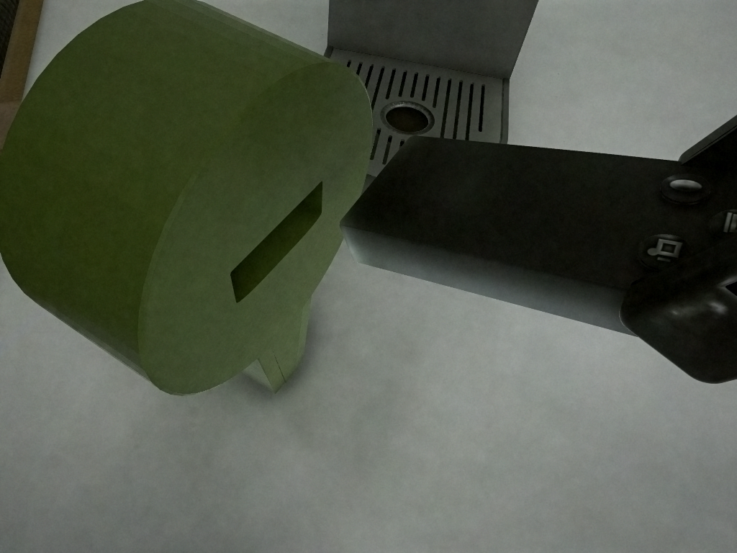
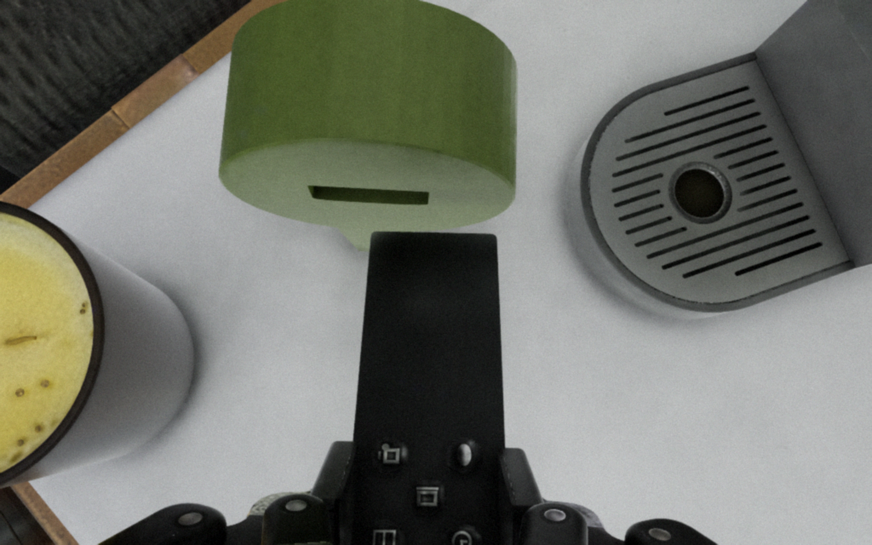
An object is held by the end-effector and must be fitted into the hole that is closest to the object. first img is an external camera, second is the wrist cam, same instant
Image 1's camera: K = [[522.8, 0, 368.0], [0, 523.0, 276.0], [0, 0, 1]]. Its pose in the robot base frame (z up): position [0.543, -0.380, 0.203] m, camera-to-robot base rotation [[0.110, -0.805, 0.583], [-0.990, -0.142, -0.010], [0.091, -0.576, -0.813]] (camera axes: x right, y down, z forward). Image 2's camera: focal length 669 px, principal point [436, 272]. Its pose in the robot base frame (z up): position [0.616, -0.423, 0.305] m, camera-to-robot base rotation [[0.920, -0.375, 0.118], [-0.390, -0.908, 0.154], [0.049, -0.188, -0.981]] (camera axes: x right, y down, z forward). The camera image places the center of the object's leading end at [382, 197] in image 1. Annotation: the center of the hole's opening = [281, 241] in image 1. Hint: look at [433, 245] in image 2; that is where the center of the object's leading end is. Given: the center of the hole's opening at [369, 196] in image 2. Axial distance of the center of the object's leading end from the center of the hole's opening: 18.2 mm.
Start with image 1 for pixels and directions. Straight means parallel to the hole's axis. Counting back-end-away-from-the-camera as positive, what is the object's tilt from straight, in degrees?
-17.3 degrees
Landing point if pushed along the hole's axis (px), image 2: [436, 190]
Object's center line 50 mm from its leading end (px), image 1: [569, 232]
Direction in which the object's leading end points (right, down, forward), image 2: [0.02, -0.85, 0.53]
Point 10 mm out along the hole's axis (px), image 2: [367, 224]
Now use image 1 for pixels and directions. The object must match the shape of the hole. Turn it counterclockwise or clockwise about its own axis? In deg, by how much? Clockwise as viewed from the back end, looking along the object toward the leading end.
Clockwise, 3.2°
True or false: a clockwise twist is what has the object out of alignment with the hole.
False
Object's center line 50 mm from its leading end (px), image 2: [429, 394]
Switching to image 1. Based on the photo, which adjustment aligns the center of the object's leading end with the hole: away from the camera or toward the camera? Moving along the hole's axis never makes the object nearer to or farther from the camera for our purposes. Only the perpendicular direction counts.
Toward
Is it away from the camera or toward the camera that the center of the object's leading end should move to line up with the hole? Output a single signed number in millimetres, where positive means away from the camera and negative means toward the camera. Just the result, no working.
-4.8
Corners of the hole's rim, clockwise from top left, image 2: [307, 185], [429, 192], [427, 205], [313, 199]
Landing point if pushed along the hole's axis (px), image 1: [327, 169]
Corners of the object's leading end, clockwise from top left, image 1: [410, 133], [419, 176], [352, 265], [335, 224]
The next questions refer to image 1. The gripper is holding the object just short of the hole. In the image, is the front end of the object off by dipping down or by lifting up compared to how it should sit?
down
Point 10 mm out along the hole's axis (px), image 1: [311, 258]
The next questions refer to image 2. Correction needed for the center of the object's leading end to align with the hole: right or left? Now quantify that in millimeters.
Left, 21.6 mm
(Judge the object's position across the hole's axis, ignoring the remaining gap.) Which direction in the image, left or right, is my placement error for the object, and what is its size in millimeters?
Right, 21.6 mm
